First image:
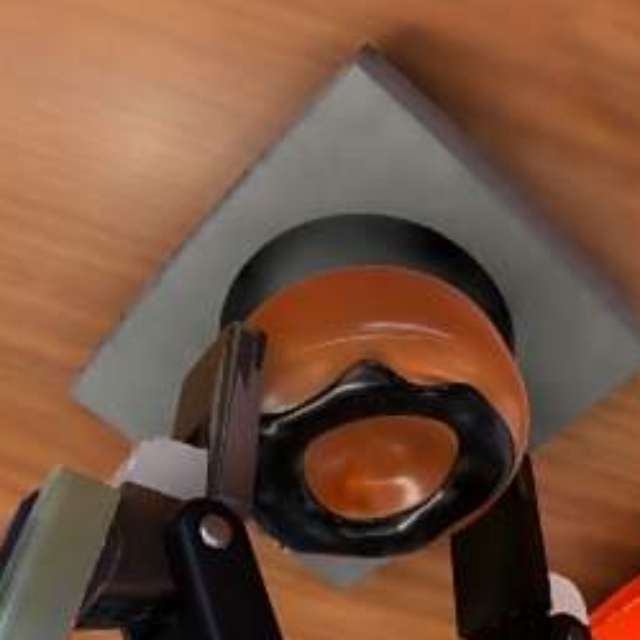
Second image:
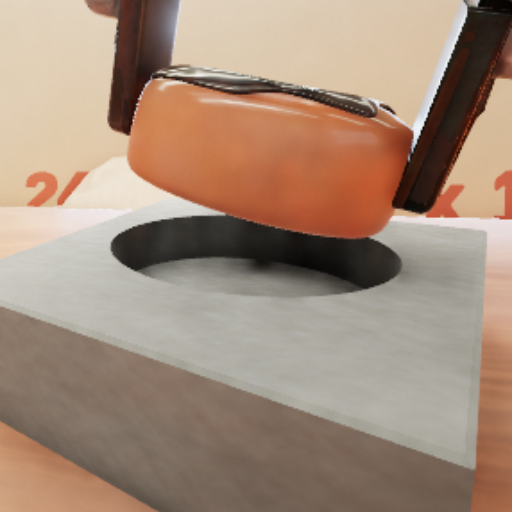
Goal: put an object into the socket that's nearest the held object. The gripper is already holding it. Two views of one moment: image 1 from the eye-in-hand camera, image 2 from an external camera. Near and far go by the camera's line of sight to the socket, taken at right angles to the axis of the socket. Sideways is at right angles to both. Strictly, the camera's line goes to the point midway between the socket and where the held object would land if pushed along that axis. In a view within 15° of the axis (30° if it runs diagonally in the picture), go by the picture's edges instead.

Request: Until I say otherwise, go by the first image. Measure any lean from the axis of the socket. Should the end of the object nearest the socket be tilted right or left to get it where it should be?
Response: right
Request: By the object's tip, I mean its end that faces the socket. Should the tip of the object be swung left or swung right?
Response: It should be swung right.
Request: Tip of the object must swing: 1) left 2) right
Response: 2
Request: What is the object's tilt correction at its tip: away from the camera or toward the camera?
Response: The tip needs 3° away from the camera.
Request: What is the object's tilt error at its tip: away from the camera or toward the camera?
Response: The tip is off by 3° toward the camera.
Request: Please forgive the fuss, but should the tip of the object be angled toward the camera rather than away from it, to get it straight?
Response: No
